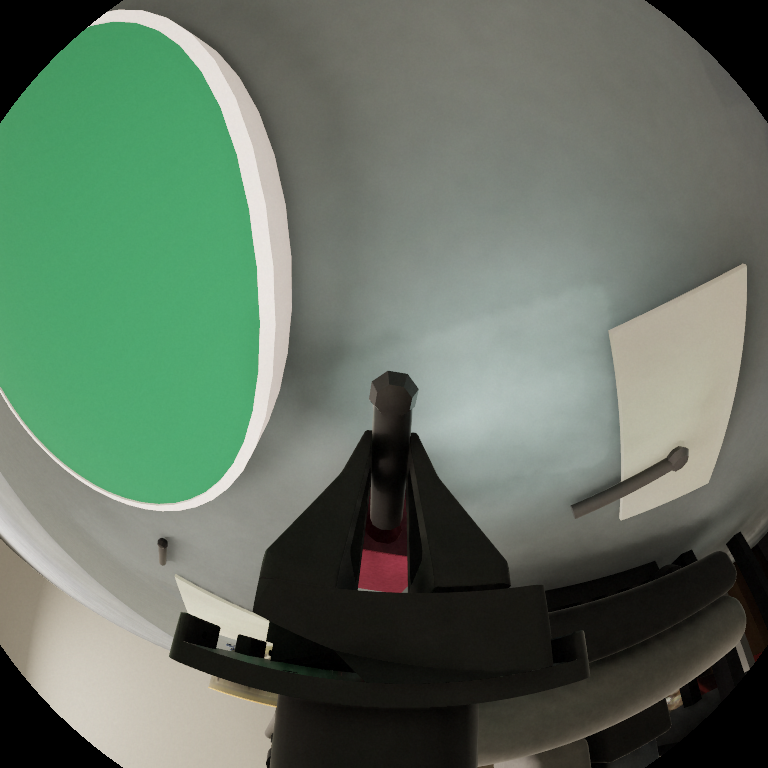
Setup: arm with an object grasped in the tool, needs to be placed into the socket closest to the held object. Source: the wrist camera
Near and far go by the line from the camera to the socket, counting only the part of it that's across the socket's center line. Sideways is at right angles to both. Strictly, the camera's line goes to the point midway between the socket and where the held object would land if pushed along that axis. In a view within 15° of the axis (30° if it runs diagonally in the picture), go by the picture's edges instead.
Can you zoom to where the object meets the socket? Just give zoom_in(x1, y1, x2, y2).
zoom_in(350, 400, 500, 550)
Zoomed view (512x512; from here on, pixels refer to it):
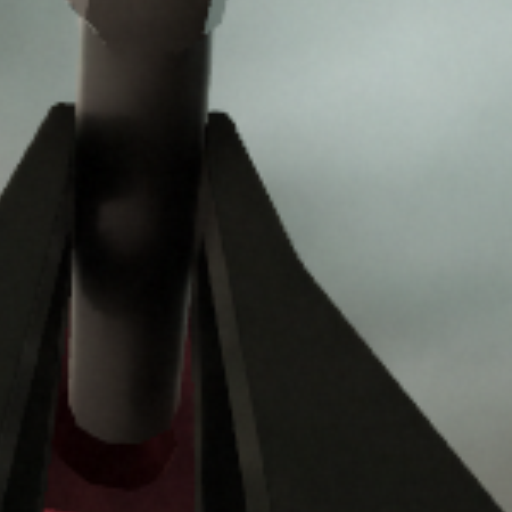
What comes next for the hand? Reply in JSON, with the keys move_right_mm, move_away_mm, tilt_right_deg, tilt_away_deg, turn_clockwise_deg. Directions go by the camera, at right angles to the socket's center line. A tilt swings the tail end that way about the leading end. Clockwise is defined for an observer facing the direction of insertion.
{"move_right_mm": 0.6, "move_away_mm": 0.7, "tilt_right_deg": 16, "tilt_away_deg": -3, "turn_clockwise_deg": 0}
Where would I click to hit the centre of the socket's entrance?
(113, 433)
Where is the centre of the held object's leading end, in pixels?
(123, 405)
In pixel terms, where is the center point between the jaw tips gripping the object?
(139, 137)
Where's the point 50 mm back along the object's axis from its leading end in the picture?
(145, 116)
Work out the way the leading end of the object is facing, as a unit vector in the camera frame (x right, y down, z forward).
[-0.05, 0.93, 0.37]
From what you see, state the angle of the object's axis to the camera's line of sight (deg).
44 degrees
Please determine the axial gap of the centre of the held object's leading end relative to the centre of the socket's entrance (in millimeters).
8 mm
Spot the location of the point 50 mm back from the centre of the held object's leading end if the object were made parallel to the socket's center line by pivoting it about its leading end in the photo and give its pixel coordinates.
(248, 169)
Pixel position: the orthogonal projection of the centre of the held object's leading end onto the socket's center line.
(129, 404)
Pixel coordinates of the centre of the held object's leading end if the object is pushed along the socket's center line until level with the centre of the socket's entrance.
(107, 435)
